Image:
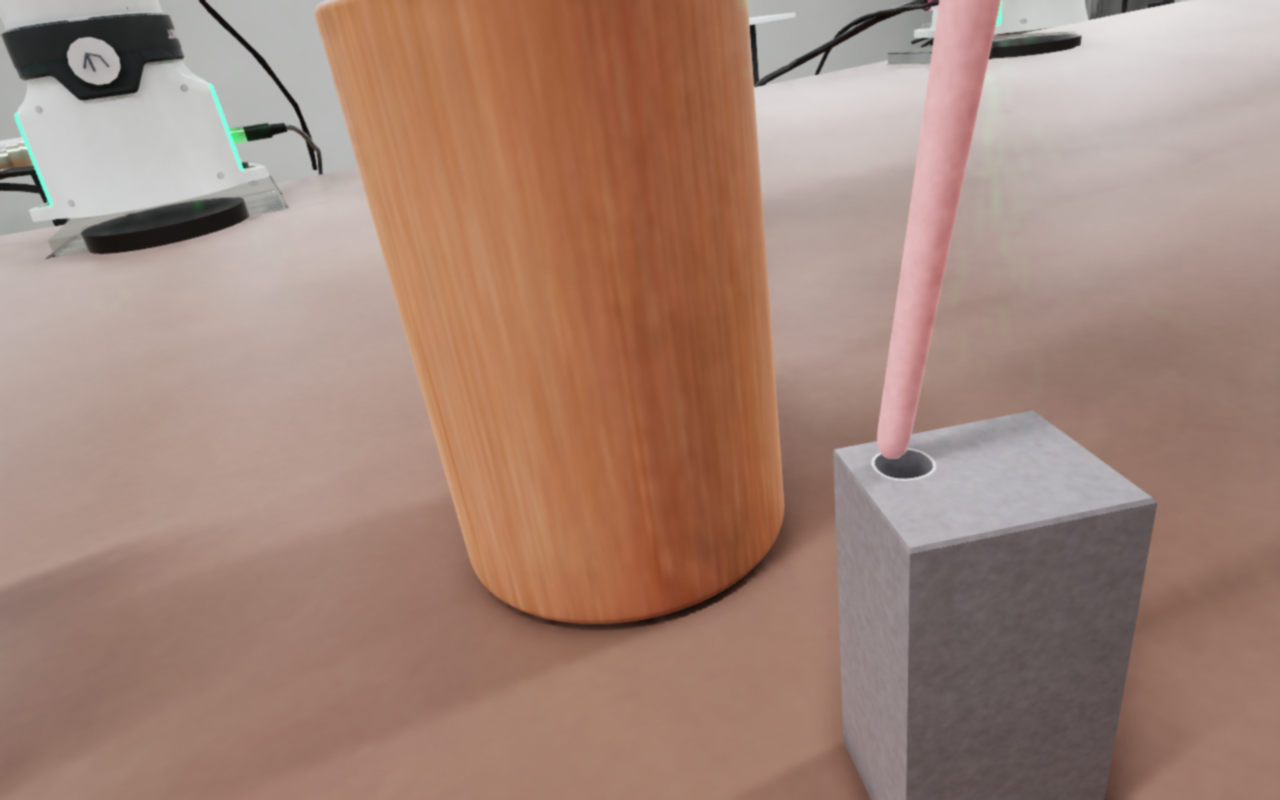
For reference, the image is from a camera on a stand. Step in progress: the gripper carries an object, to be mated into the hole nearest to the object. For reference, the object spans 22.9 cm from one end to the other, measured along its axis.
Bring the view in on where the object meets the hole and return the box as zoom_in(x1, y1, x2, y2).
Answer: zoom_in(770, 290, 1030, 550)
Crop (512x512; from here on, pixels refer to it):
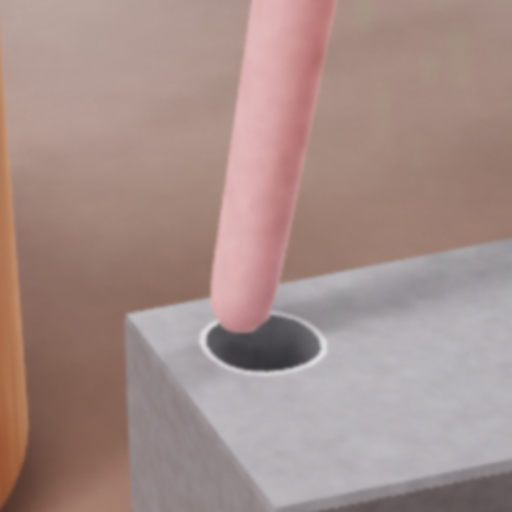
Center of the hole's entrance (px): [262, 342]
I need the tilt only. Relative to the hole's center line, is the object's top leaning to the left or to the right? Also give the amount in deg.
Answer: 7.8° right
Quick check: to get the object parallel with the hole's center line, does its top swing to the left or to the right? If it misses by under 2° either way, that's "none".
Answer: Left
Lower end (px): [236, 327]
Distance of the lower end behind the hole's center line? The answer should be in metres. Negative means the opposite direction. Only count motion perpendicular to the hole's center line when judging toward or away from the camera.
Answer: 0.0003
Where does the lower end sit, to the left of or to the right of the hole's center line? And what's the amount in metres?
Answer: 0.0017 m left
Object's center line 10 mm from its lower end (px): [258, 200]
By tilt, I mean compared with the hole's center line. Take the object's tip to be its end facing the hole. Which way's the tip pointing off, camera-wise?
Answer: Away from the camera.
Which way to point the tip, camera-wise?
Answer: Toward the camera.
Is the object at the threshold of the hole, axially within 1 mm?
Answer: Yes
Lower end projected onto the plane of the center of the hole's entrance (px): [236, 339]
